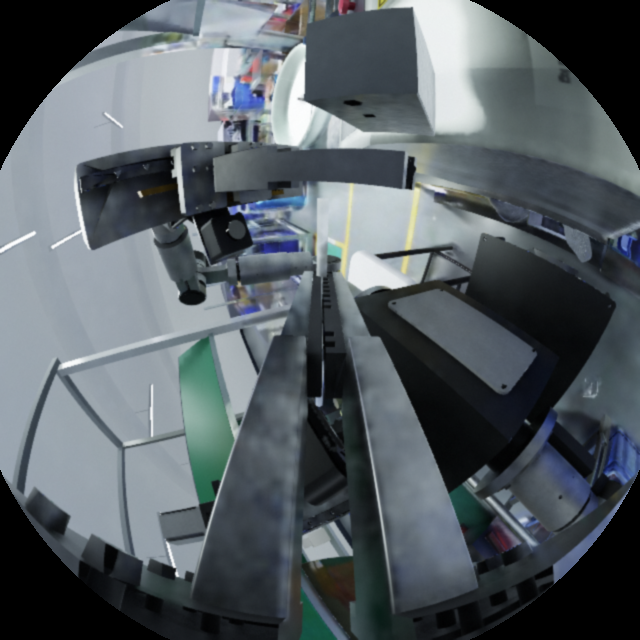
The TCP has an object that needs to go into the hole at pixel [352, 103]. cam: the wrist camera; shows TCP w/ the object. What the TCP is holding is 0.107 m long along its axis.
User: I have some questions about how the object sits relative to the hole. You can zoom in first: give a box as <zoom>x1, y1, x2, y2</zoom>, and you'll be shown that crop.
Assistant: <zoom>210, 50, 450, 290</zoom>
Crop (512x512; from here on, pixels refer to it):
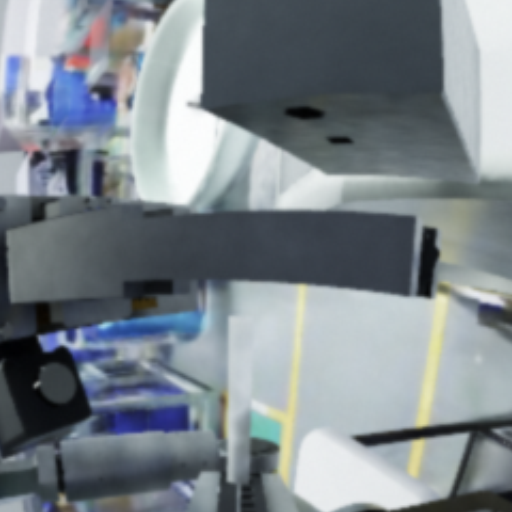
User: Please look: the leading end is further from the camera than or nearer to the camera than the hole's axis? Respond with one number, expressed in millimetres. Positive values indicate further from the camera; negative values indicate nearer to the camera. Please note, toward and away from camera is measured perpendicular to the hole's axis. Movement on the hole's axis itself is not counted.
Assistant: -1
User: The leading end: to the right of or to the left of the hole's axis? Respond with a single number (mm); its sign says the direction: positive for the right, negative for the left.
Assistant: -9
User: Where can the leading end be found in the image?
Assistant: (241, 316)
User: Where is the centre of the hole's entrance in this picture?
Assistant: (304, 113)
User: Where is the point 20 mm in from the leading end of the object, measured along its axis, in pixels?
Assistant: (239, 434)
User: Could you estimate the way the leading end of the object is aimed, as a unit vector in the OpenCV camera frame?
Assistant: [0.01, -0.83, -0.56]
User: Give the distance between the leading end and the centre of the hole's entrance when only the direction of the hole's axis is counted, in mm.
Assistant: 35
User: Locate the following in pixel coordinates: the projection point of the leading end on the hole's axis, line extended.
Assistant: (297, 318)
